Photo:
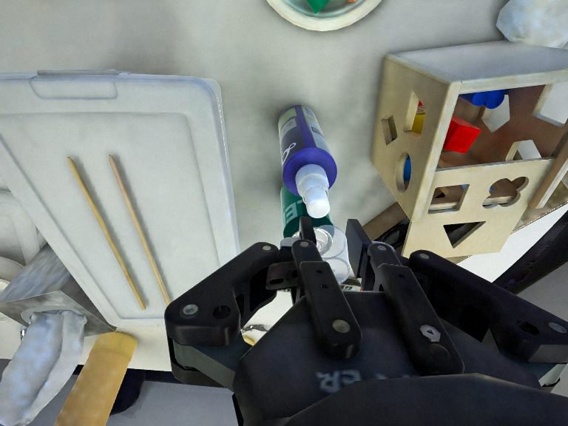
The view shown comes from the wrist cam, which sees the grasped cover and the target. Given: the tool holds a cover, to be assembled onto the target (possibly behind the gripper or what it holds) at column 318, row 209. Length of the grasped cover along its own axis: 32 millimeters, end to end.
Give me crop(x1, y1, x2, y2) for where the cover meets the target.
crop(260, 190, 400, 330)
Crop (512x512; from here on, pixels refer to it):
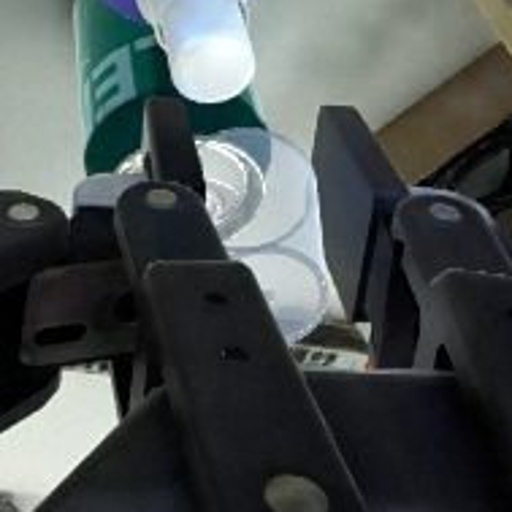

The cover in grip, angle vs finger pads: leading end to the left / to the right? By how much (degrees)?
2° right

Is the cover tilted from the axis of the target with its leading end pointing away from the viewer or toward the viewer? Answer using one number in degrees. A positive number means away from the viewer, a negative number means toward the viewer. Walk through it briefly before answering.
If it were straight, the cover would be seen about 46° from end-on
It's seen about 32° from end-on
Its tail end leans 46 - 32 = 14° toward the viewer, so its leading end points away from the viewer
Answer: 14

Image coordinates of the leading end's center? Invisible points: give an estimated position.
(243, 190)

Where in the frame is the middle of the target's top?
(214, 72)

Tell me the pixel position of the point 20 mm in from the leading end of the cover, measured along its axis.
(256, 255)

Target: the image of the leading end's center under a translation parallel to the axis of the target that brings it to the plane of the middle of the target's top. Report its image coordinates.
(213, 73)

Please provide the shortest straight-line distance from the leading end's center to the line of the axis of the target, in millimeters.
0.5
